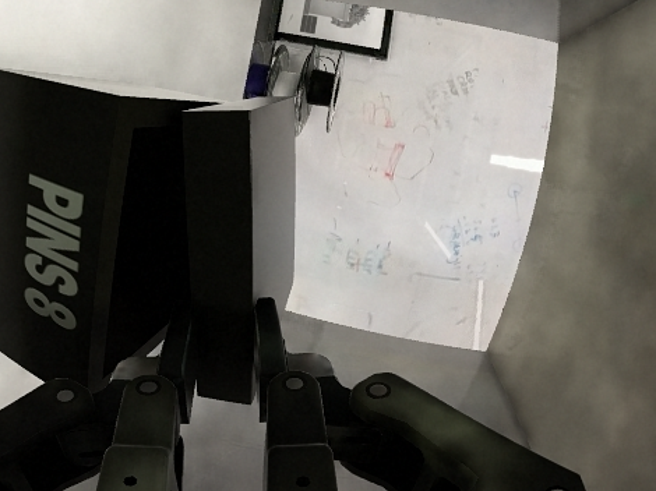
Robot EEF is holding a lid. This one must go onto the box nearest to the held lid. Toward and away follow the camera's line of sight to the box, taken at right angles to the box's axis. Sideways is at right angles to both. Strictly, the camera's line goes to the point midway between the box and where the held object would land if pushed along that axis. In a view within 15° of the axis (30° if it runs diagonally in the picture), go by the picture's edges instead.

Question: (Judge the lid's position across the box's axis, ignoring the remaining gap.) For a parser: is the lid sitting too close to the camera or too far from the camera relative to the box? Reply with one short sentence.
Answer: It is too far from the camera.
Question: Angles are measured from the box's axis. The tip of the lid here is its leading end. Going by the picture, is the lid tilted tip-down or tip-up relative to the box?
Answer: tip-down
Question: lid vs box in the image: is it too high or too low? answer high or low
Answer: high
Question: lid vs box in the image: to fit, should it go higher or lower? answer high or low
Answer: low
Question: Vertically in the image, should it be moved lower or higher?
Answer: Lower
